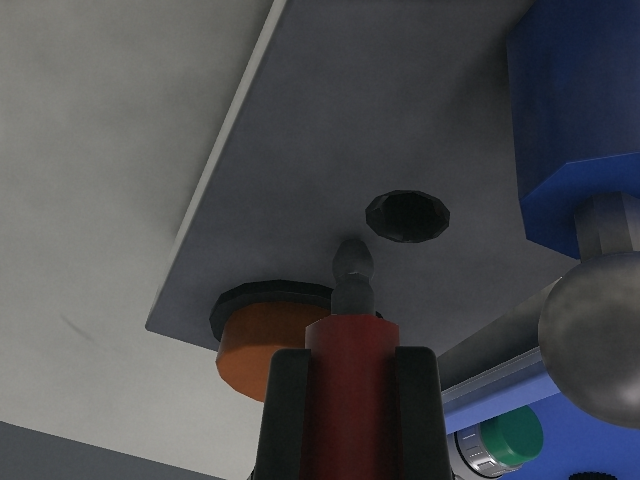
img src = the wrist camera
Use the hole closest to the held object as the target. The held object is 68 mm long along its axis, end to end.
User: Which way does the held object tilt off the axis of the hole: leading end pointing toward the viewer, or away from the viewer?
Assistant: toward

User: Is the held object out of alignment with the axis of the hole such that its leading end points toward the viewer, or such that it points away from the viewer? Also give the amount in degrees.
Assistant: toward, 5.3 degrees
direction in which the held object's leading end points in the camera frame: [0.03, -0.85, 0.52]
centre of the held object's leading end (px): [353, 244]
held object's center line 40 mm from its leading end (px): [353, 462]
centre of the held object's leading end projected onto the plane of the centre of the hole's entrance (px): [353, 240]

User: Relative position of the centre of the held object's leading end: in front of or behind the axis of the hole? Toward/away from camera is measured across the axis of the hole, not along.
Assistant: behind

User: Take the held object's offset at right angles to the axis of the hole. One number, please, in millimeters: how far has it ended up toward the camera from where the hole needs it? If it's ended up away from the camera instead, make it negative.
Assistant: -8.3 mm
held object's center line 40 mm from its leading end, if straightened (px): [326, 454]
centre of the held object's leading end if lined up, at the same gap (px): [406, 222]
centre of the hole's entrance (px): [407, 217]

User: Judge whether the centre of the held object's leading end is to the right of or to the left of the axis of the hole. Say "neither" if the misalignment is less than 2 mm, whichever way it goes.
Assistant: left

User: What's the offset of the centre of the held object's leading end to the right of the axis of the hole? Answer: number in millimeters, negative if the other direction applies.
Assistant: -9.5
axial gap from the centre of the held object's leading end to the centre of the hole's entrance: 1.1 mm
